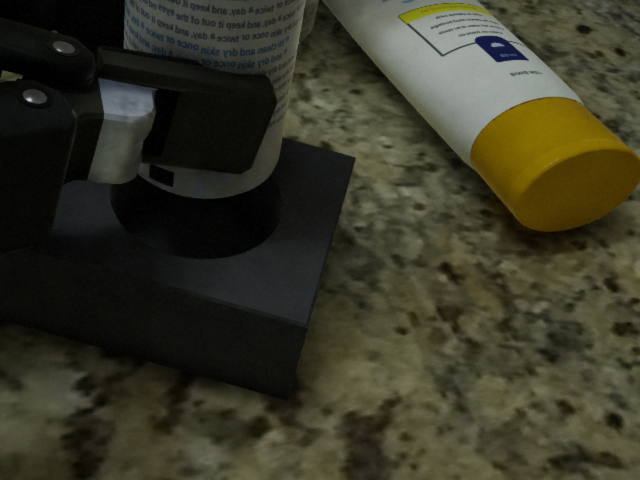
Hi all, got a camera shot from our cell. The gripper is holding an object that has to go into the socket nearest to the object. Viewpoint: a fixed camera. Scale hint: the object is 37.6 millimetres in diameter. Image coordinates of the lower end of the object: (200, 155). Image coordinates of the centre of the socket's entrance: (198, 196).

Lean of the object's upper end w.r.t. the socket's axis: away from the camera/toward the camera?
away
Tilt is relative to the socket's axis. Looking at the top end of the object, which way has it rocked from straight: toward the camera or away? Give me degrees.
Away from the camera, 3.0°
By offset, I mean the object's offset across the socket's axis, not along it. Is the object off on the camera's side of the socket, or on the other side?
the other side
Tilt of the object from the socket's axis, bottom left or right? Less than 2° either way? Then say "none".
none
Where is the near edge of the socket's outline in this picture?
(190, 258)
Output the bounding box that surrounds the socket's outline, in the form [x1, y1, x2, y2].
[110, 141, 282, 258]
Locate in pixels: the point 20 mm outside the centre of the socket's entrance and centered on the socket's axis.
(206, 129)
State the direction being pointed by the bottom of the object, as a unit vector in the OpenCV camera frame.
[-0.16, 0.74, 0.66]
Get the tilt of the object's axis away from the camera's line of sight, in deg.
52.9°
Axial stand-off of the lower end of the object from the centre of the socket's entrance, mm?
0.9 mm
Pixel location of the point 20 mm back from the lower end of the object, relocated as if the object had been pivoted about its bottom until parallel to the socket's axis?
(208, 88)
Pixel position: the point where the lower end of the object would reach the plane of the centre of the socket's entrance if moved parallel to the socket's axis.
(200, 158)
